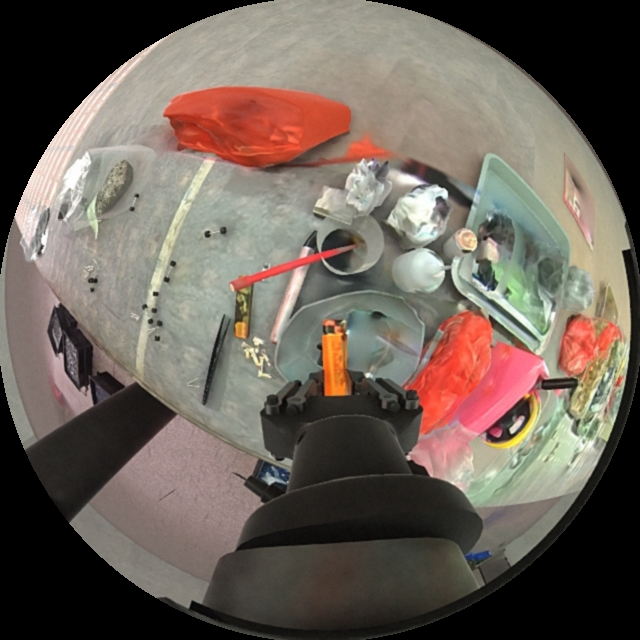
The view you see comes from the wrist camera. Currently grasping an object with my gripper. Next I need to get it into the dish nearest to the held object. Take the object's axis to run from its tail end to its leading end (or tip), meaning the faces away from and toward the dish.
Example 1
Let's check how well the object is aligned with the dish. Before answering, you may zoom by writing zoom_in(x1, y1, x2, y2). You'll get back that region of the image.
zoom_in(170, 160, 470, 460)
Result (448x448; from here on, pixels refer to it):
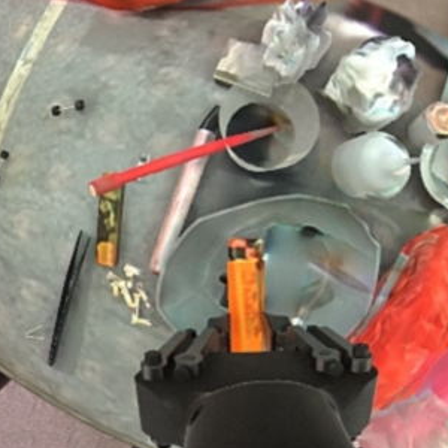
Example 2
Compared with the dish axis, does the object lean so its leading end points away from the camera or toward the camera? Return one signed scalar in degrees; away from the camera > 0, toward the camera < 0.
0
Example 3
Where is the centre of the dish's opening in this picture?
(272, 285)
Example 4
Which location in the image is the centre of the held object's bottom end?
(245, 296)
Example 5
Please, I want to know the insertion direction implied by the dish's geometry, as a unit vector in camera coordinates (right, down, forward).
[0.02, -0.15, 0.99]
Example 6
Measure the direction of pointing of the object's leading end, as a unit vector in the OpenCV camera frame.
[0.03, -0.15, 0.99]
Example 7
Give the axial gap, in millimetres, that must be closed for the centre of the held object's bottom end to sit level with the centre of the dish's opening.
Can't tell exactly at this size: probably 0 to 25 mm. A closer look would settle it.
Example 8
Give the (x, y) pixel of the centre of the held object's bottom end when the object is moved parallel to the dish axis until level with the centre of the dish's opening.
(245, 292)
